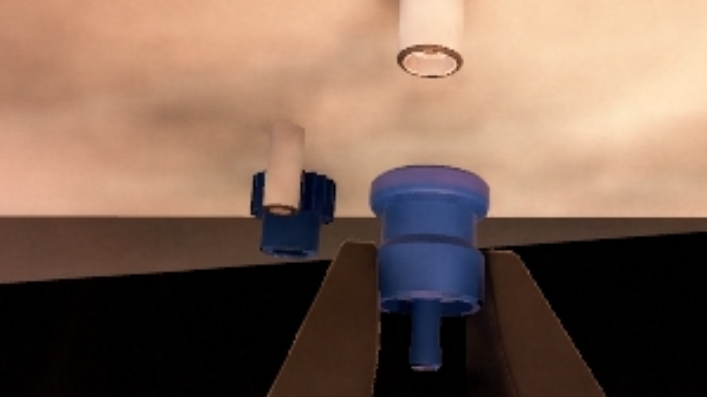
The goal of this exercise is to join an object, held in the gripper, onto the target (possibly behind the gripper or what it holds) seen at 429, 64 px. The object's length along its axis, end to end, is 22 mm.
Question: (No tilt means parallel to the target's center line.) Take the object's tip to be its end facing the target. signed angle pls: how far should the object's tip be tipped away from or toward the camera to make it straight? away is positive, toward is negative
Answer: -4°
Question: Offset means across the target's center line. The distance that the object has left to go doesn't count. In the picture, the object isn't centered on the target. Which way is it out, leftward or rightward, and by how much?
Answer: Rightward, 0.7 mm
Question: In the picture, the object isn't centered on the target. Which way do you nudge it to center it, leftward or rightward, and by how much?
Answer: Leftward, 0.7 mm
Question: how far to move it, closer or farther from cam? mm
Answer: farther, 1.7 mm
